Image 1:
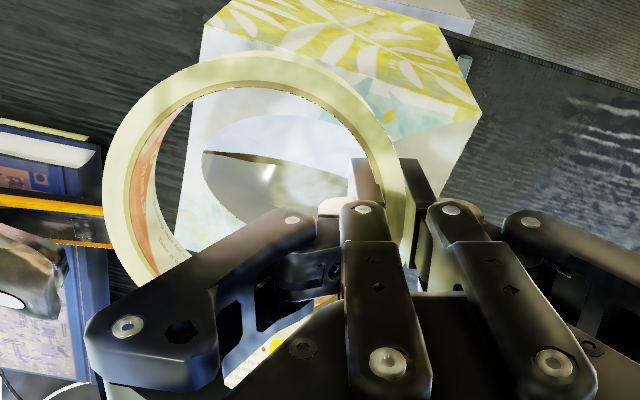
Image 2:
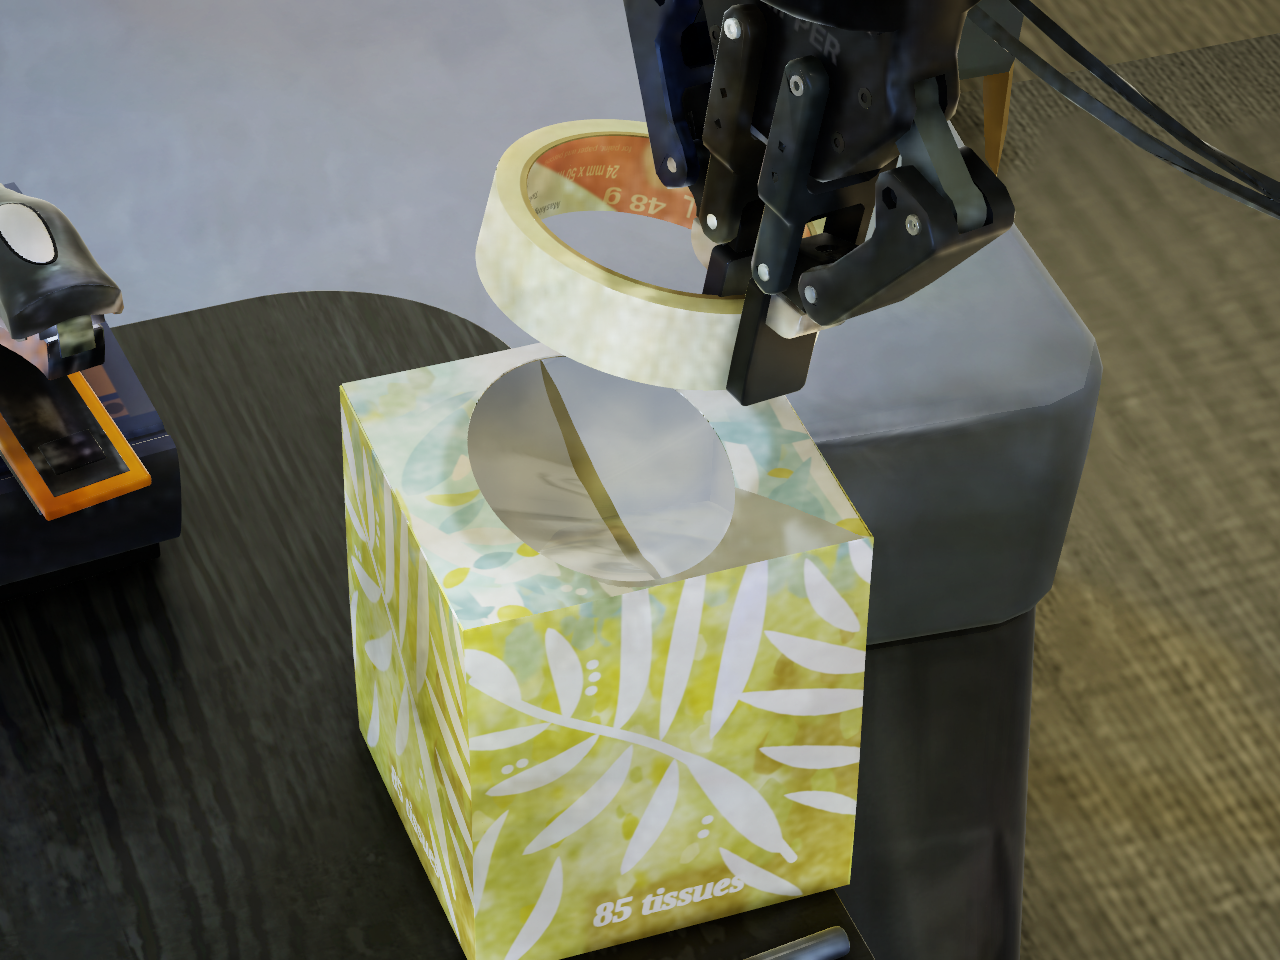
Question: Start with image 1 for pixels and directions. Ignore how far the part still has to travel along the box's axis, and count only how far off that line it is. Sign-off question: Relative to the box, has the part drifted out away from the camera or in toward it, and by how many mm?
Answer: In toward the camera, 20.4 mm
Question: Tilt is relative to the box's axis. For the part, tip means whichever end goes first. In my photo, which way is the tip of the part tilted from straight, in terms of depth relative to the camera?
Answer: Away from the camera
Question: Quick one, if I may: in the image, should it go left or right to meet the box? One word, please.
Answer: right
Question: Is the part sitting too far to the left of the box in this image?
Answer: Yes
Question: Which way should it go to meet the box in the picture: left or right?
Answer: Right
